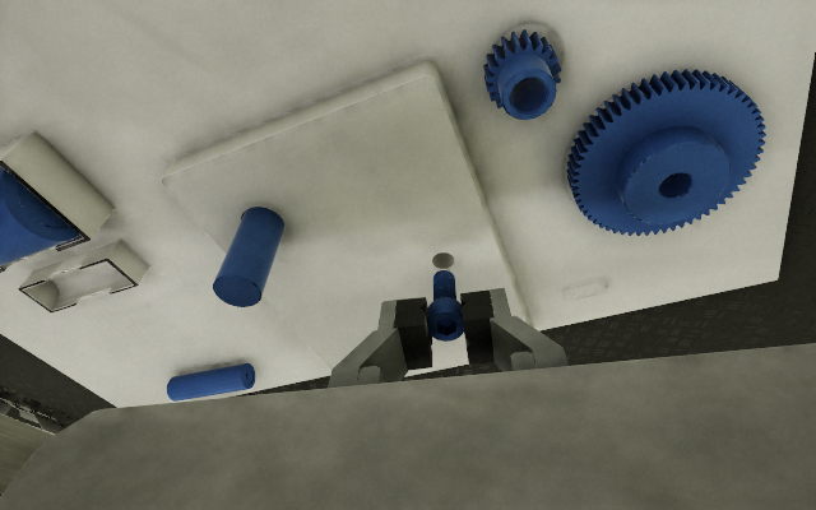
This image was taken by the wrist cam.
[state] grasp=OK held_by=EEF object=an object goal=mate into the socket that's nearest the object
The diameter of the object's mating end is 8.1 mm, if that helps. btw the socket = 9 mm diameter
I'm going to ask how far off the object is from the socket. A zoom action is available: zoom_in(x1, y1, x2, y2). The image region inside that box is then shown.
zoom_in(340, 180, 520, 360)
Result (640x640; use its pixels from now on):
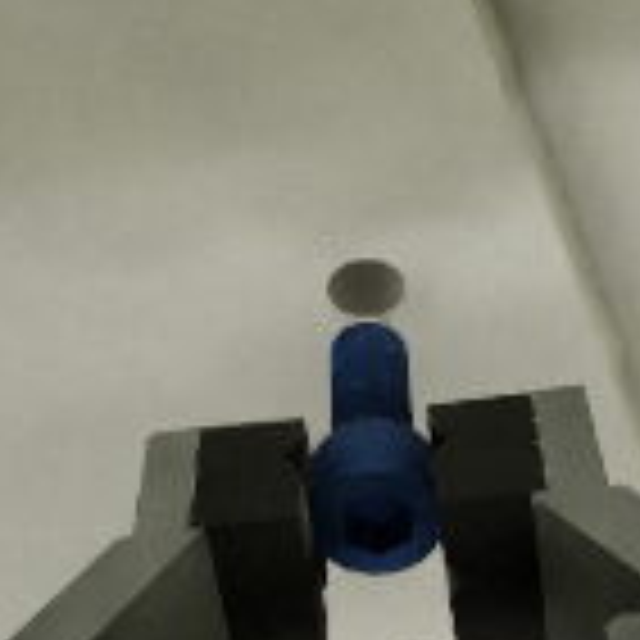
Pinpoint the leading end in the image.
[368, 351]
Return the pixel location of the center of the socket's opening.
[366, 289]
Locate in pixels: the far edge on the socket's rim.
[367, 317]
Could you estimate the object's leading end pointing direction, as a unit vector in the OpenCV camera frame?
[0.04, -0.52, 0.85]
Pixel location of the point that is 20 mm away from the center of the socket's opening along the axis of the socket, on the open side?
[371, 419]
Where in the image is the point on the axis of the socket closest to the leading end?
[370, 395]
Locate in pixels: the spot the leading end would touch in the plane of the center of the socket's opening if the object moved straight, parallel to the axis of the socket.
[364, 244]
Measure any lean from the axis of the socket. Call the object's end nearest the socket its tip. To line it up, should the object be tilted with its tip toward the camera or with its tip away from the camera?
Tilt it 12° with its tip toward the camera.
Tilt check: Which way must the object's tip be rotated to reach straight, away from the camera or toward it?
The tip must be rotated 12° toward the camera.
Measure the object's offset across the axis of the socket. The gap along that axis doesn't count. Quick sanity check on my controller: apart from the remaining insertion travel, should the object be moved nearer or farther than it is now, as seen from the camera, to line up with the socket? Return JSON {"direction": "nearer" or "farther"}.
{"direction": "farther"}
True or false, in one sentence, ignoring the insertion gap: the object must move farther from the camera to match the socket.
True, it must move farther from the camera.
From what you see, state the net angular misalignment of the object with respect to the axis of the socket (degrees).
12°
